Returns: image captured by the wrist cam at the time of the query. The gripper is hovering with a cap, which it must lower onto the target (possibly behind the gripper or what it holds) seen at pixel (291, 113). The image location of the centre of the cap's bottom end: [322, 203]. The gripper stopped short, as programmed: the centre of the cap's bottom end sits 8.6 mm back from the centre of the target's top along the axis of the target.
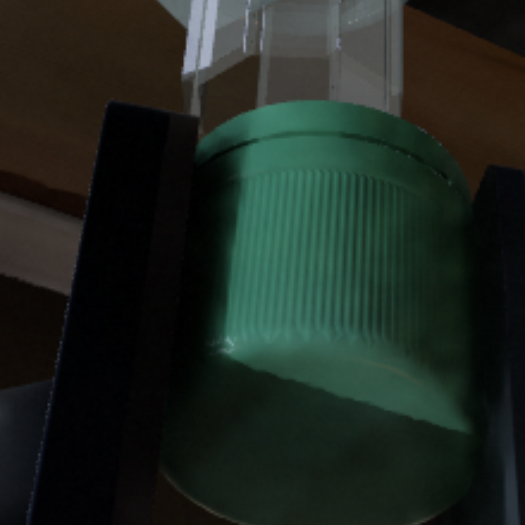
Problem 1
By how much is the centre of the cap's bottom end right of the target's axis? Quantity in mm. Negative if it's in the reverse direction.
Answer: 3.1
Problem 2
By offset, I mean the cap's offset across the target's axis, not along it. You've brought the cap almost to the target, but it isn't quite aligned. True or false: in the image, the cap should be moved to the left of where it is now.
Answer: True
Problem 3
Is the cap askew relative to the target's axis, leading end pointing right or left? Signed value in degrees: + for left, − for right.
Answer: 0
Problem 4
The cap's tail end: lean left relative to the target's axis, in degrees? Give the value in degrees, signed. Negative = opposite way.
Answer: 0
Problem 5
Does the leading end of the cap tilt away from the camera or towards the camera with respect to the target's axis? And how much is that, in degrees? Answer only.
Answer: Away, 9°
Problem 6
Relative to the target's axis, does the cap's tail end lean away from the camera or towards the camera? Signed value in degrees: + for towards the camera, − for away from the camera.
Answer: 9
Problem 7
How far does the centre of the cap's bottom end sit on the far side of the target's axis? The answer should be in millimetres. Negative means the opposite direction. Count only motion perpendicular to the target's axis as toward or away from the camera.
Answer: 0.3
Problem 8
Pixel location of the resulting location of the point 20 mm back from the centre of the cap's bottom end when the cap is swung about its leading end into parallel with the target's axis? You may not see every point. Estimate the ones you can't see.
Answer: [312, 442]
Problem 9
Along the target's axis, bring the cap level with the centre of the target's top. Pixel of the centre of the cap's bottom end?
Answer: [326, 117]
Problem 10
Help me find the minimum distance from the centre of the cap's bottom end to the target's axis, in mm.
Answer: 3.1 mm
